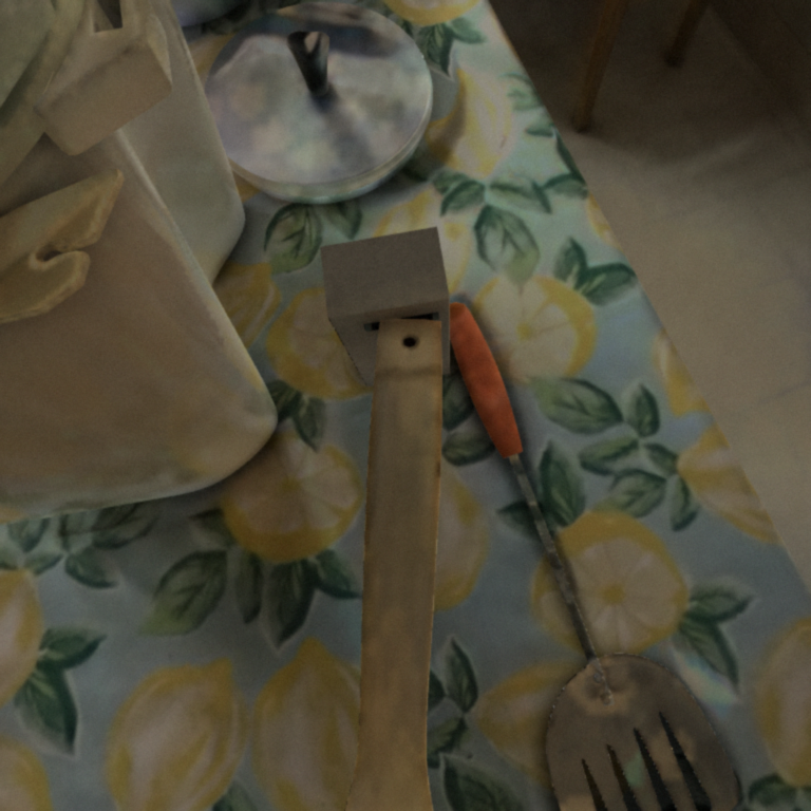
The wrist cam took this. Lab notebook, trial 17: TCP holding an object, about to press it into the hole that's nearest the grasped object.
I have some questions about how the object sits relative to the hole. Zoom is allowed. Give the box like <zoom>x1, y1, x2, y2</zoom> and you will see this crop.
<zoom>270, 280, 550, 560</zoom>
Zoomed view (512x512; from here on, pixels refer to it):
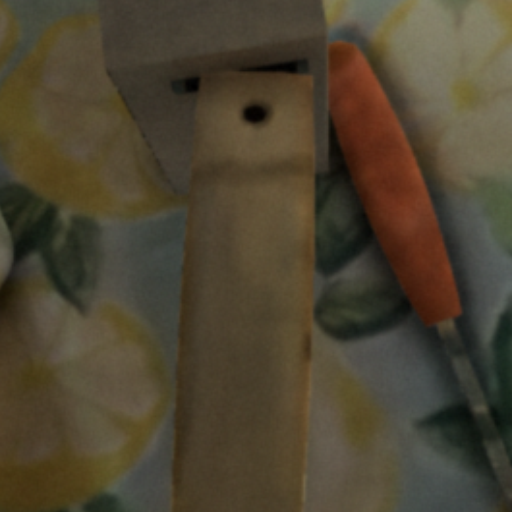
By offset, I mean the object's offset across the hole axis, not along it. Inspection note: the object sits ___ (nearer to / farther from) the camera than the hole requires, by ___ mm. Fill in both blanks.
Nearer to, 5.0 mm
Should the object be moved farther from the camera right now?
Yes
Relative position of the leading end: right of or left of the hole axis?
right
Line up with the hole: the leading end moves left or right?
left
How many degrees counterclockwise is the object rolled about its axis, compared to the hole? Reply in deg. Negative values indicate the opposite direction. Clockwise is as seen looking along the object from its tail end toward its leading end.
-5
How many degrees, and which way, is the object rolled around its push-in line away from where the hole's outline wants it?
5° clockwise.
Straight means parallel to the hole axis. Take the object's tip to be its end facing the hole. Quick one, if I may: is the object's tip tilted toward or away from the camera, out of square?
Away
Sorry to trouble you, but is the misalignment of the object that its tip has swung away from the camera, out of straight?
Yes
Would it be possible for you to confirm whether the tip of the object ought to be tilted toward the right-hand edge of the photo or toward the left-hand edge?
It ought to be tilted toward the left-hand edge.
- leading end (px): [255, 77]
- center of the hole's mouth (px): [240, 77]
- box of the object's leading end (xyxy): [201, 68, 308, 86]
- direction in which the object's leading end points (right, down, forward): [0.03, -0.86, 0.51]
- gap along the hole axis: 2.8 mm
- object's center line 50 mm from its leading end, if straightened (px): [286, 285]
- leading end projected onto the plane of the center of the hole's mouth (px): [253, 66]
